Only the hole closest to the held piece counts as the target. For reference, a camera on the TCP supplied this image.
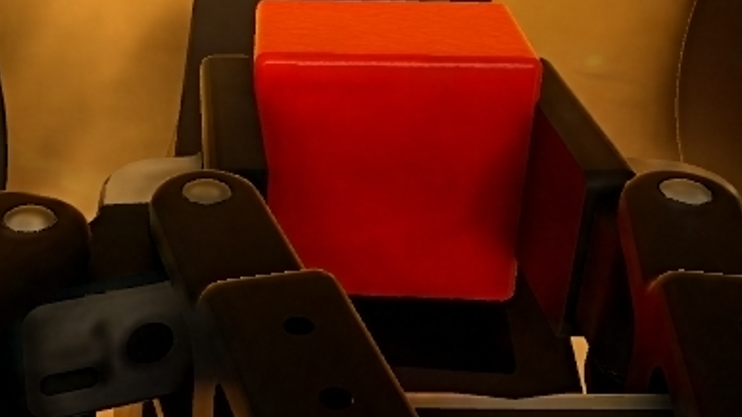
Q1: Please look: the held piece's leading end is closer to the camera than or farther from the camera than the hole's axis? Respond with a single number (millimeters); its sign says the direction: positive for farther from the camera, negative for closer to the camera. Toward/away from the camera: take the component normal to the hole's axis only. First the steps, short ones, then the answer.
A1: Leading end at [373, 254], hole at [364, 283]
Gap along the axis ≈ 6.8 mm
Pushed straight in, it lands at [367, 285]
Its miss has a component of 0.7 px closer to the camera
Scale that way ≈ 4.83 px/mm
Offset = 0.7 / 4.83 = 0.1 mm
=> -0.1

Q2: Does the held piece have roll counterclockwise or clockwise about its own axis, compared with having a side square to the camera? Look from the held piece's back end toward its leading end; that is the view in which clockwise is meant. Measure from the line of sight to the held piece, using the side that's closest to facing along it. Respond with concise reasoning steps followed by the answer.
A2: Across its leading end, its midline runs from [250, 249] to [497, 258]
Square to the camera, that would run from [251, 243] to [499, 265]
So it's rolled about 6° counterclockwise
=> counterclockwise

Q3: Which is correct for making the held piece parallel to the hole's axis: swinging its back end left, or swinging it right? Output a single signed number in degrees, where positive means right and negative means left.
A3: +5

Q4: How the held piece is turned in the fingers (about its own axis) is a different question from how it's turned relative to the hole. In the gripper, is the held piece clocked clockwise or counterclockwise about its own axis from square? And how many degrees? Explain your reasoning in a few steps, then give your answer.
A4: Across its leading end, its midline runs from [250, 249] to [497, 258]
Square in the fingers, that would run from [250, 254] to [495, 253]
So it's rolled about 4° clockwise
=> clockwise, 4°

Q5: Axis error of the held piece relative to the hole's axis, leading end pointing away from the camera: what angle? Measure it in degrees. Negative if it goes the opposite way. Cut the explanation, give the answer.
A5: -16

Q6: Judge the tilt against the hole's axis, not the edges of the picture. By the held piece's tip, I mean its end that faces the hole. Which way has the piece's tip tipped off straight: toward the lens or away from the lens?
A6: Toward the lens, by 16°.

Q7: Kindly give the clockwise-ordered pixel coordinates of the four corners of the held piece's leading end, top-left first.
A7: [252, 210], [483, 218], [514, 304], [248, 294]

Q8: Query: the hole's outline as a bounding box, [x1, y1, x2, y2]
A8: [222, 205, 517, 374]

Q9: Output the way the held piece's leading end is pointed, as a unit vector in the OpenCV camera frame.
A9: [0.01, 0.92, 0.40]

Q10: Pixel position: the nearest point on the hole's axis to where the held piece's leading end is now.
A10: [369, 252]

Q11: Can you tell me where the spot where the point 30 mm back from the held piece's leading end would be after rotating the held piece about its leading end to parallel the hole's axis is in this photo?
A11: [400, 94]

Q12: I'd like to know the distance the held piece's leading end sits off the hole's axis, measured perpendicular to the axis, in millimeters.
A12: 0.6 mm
